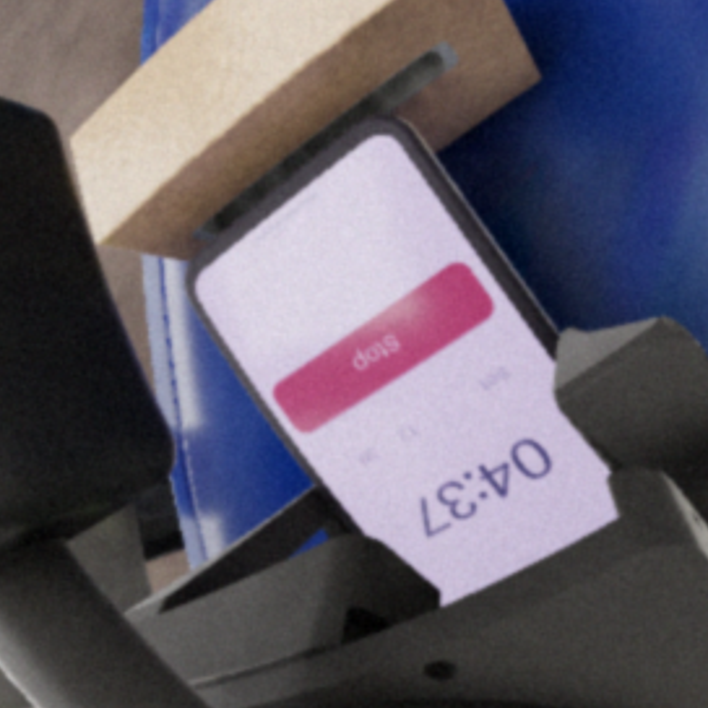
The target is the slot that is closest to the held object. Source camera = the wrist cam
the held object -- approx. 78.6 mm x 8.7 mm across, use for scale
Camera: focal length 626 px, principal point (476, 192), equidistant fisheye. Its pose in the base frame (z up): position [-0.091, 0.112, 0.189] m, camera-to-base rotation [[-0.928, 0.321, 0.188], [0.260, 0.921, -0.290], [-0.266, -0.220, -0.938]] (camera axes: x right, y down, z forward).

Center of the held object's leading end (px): (275, 191)
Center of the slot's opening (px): (317, 149)
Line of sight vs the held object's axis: 75.4 degrees
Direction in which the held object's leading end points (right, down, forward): [-0.58, -0.81, 0.07]
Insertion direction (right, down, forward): [-0.50, -0.80, 0.33]
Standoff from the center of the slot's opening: 6.9 mm
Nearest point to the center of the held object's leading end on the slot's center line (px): (328, 169)
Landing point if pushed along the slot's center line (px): (265, 170)
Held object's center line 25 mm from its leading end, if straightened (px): (314, 272)
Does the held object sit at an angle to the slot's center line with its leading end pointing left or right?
Left
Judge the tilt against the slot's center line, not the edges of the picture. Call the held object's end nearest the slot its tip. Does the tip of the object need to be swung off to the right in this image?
Yes.
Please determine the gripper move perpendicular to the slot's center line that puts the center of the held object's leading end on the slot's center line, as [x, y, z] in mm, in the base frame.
[-12.8, -3.6, -7.6]
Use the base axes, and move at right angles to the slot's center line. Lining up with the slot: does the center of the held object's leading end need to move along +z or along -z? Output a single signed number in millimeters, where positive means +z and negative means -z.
-7.6
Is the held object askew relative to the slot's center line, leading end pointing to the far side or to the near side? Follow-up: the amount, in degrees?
Near side, 13.9 degrees
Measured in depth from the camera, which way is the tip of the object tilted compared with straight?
Toward the camera
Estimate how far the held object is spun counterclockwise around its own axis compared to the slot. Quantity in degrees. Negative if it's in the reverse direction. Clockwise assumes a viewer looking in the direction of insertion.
0.2
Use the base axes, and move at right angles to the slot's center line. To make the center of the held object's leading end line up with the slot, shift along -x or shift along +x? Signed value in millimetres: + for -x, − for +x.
12.8
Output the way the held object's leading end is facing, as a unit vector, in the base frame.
[0.29, -0.92, 0.26]
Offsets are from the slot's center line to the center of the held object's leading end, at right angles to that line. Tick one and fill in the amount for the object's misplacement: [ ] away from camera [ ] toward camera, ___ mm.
Toward camera, 2.4 mm
